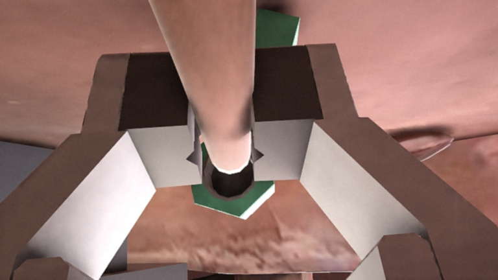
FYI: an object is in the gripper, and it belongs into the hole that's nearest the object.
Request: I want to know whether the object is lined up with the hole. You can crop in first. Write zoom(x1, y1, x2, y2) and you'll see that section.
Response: zoom(160, 70, 310, 220)
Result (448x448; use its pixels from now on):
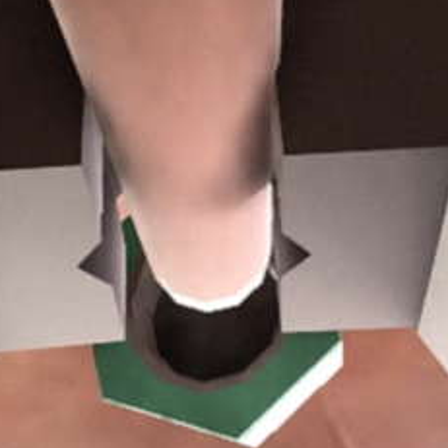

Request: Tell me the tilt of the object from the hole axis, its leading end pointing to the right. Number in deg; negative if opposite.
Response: -4.8

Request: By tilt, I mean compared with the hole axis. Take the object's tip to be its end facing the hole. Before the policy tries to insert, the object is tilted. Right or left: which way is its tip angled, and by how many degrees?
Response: Left, 4.8 degrees

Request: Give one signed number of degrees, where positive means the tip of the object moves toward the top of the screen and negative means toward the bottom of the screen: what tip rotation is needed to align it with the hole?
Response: -5.0

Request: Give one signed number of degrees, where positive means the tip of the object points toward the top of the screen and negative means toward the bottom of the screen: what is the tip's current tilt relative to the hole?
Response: 5.0

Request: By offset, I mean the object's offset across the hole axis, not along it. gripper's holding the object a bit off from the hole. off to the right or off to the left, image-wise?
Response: to the right

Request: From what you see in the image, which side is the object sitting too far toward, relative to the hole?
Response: The right

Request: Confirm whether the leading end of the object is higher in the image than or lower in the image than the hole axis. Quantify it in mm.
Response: Higher, 2 mm

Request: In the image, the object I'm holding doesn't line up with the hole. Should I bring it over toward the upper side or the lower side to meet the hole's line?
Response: lower

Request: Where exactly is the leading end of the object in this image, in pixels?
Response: [210, 249]

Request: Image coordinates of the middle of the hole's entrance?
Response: [206, 301]

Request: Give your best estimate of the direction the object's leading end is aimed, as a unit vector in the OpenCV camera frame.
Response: [-0.02, 0.15, 0.99]

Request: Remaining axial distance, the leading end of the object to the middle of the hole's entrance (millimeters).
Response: Unclear from nearly end-on: probably 13 to 26 mm. A side view would help.

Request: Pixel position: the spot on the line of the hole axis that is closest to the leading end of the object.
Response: [184, 272]

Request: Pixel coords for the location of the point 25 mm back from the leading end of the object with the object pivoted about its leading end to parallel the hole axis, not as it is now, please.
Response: [172, 182]

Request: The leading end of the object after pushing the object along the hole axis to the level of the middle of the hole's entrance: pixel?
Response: [228, 281]
